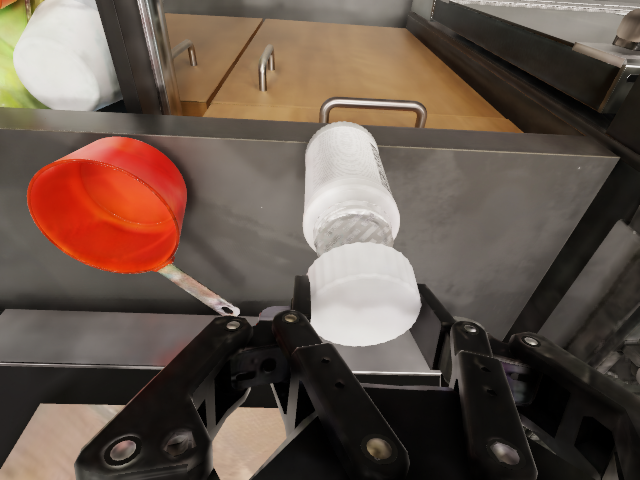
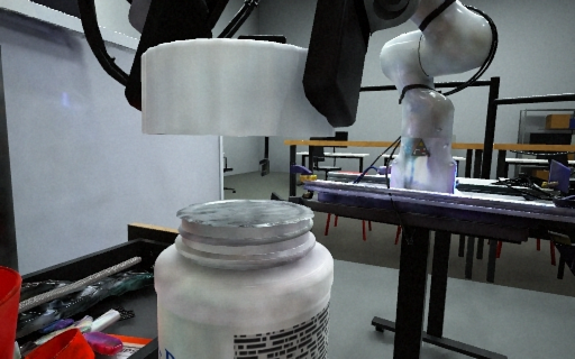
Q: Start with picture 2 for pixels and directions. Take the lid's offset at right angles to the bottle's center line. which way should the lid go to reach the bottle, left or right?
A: right
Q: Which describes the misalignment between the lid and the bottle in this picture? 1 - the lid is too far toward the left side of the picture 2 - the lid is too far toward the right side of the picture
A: 1
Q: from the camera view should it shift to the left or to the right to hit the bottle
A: to the right
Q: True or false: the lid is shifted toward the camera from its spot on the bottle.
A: True
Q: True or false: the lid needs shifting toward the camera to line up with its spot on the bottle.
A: False
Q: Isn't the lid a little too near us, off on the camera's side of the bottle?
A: Yes
